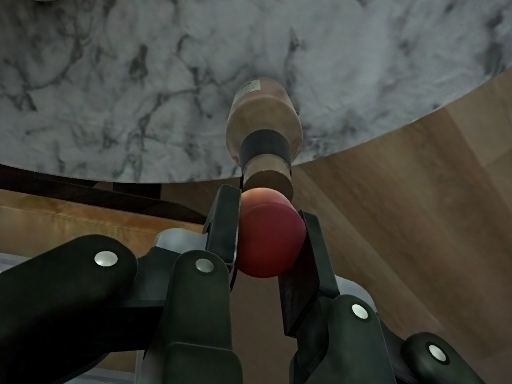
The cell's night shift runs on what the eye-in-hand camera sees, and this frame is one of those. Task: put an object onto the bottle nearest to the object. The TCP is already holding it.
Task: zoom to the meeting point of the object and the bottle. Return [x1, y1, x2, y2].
[180, 150, 320, 290]
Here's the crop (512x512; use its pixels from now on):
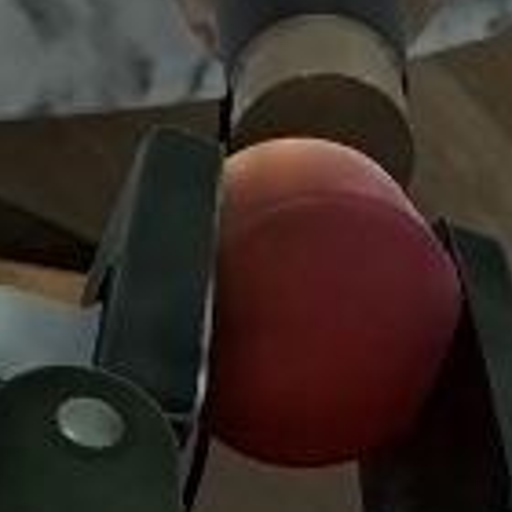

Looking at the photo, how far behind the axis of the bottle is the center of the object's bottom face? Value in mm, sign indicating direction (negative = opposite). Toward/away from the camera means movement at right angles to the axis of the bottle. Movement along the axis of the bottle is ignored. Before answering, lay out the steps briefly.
Leading end at (291, 261), bottle at (322, 158)
Gap along the axis ≈ 22.4 mm
Pushed straight on, it lands at (289, 158)
Its miss has a component of 1.8 px toward the viewer
Scale that way ≈ 7.89 px/mm
Offset = 1.8 / 7.89 = 0.2 mm
=> -0.2

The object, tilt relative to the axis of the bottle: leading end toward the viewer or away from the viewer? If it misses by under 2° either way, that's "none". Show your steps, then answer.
Leading end at (291, 261)
10 mm back along its center line: (306, 299)
If it were straight, that would be at (292, 318)
The difference has a component of 16.8 px toward the viewer
At about 9.39 px/mm, that's 16.8 / 9.39 = 1.8 mm
Its rear end leans asin(1.8 / 10) = 10° that way, so its leading end points away from the viewer
=> away

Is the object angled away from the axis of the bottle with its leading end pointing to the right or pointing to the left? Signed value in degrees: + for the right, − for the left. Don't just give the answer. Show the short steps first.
Leading end at (291, 261)
10 mm back along its center line: (306, 299)
If it were straight, that would be at (292, 318)
The difference has a component of 14.3 px to the right
At about 11.15 px/mm, that's 14.3 / 11.15 = 1.3 mm
Its rear end leans asin(1.3 / 10) = 7° that way, so its leading end points to the left
=> -7

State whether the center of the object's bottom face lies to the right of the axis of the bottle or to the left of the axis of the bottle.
left

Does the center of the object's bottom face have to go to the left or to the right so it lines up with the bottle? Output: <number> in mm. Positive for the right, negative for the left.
3.7
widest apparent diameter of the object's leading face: 259 px
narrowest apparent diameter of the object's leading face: 237 px
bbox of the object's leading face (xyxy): [162, 136, 417, 378]
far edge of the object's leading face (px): (300, 378)
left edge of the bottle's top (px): (228, 163)
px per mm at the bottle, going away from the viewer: 7.9
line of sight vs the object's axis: 22°
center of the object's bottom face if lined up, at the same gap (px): (330, 261)
